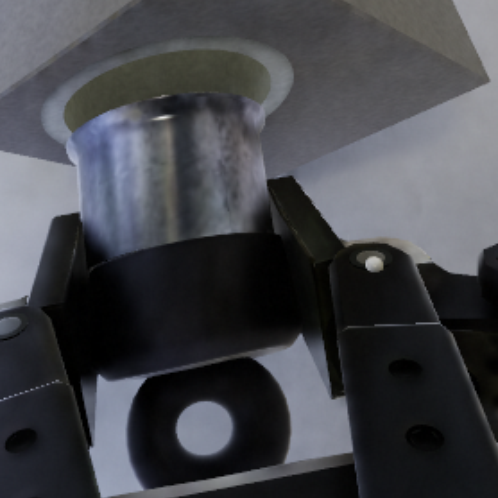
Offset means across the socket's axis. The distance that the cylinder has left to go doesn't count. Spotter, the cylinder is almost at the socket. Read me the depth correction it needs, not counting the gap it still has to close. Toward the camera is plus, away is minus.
+6.6 mm
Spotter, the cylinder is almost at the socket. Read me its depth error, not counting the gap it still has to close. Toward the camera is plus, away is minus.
-6.6 mm
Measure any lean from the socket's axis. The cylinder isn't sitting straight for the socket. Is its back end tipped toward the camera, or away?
Away
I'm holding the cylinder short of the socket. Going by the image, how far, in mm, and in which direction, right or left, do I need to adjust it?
1.3 mm, right
